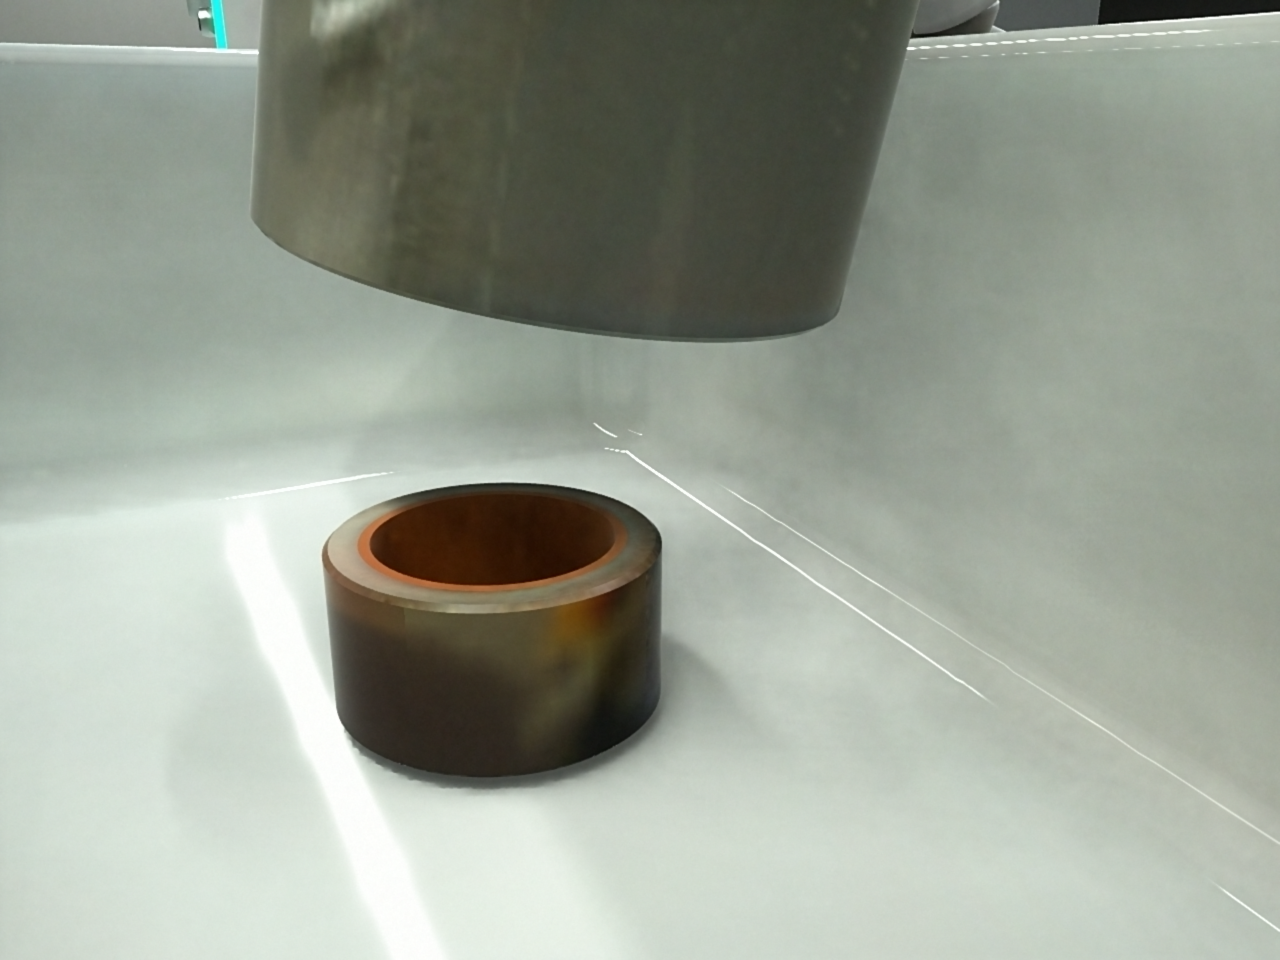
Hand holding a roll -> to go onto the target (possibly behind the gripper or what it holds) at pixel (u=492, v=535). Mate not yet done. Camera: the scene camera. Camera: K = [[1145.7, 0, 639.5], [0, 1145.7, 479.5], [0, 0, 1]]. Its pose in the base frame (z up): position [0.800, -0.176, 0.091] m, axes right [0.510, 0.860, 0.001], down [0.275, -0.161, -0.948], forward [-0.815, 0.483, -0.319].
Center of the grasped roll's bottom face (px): (556, 251)
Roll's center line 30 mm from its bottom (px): (590, 39)
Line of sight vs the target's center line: 69°
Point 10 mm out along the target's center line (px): (489, 467)
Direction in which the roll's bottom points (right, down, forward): [-0.18, 0.91, 0.38]
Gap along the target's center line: 36.7 mm
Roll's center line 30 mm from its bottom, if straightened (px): (551, 35)
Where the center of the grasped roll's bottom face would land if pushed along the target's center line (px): (561, 483)

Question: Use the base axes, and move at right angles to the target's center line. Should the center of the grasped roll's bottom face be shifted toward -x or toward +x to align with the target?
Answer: +x

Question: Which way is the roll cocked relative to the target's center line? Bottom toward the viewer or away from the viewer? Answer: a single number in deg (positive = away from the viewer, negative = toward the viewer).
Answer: 5

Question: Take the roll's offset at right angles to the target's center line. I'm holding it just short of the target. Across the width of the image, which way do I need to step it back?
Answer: To the left.

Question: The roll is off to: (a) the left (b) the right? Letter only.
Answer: b

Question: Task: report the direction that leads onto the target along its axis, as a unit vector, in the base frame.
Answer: [0.00, 0.00, -1.00]

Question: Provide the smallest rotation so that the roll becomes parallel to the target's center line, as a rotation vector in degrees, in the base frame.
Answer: [7, -9, 0]

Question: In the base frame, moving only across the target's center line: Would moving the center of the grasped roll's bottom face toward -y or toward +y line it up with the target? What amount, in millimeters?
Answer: -y, 18.6 mm

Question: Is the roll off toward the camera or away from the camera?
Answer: away from the camera

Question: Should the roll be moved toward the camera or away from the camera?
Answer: toward the camera
